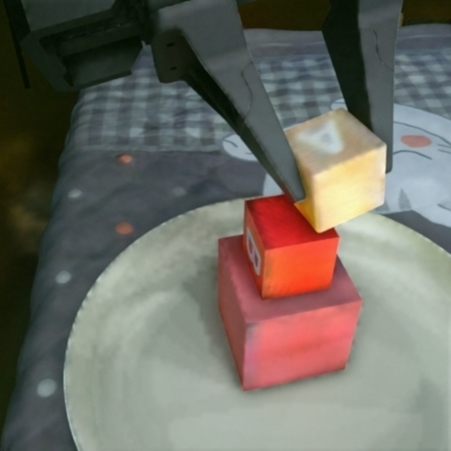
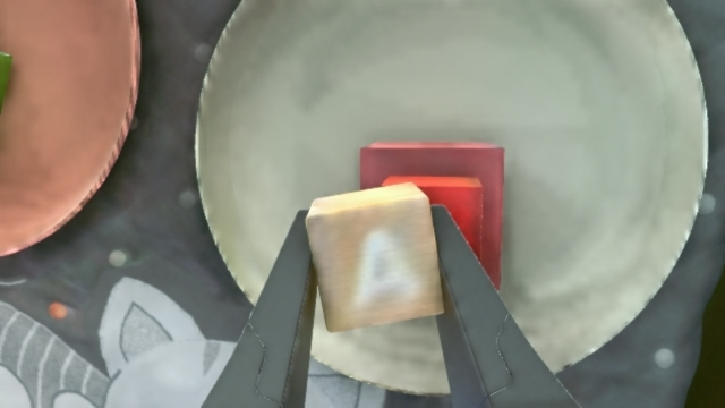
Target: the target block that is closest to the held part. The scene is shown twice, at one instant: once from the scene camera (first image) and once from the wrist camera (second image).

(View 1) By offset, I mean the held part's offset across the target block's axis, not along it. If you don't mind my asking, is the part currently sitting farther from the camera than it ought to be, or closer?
farther
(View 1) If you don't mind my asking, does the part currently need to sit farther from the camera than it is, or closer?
closer
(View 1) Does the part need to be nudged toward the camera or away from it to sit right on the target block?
Toward it
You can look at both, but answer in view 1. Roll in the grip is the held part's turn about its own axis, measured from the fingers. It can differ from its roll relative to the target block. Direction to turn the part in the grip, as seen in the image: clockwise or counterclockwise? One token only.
clockwise
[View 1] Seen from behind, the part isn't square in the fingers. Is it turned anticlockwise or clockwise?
anticlockwise
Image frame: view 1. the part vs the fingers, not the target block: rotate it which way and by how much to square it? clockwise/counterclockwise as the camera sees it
clockwise, 8.2°
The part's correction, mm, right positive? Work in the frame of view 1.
-15 mm
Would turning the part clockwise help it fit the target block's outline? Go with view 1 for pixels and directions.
Yes.
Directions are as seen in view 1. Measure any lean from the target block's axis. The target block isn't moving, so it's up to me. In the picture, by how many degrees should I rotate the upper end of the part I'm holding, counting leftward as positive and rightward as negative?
-8.6°
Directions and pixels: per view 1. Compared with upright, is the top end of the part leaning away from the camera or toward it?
toward
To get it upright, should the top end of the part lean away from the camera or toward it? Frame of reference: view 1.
away
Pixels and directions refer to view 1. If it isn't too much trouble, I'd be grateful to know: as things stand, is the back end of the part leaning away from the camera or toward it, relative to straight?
Toward
